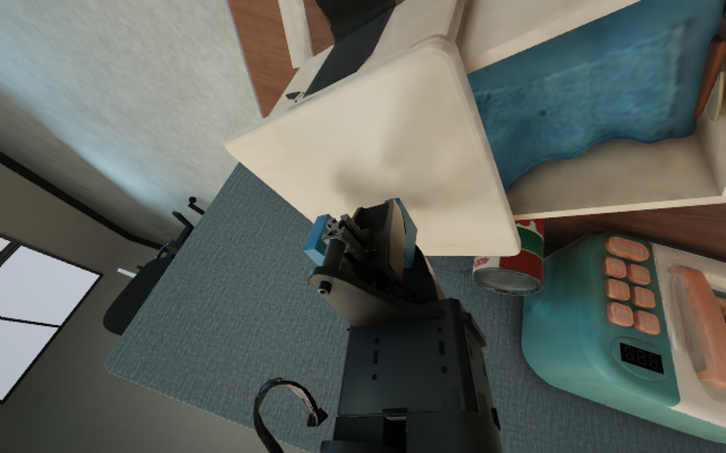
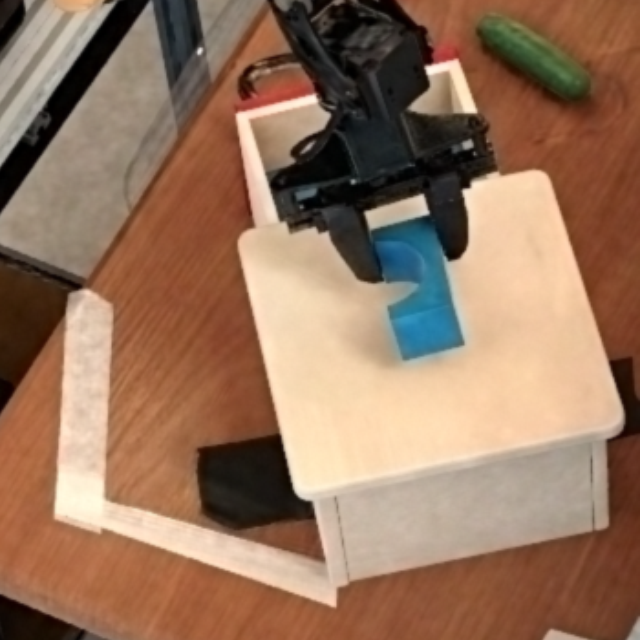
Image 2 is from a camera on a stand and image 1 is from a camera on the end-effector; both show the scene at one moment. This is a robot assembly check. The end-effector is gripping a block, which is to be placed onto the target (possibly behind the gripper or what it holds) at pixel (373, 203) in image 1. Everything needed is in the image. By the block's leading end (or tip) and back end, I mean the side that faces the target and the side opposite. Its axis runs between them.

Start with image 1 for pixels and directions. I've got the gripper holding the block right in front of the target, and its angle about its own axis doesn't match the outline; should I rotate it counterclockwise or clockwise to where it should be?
Rotate it 2° counterclockwise.

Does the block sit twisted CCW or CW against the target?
It sits twisted 2° CW.

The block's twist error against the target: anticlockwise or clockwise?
The twist error is clockwise.

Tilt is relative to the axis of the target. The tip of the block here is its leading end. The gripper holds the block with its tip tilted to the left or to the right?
The tip is tilted to the left.

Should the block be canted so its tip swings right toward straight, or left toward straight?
Right

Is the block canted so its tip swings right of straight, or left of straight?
Left

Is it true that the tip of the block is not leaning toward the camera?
Yes

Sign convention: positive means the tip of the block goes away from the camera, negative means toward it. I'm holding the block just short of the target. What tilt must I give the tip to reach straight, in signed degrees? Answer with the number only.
-11
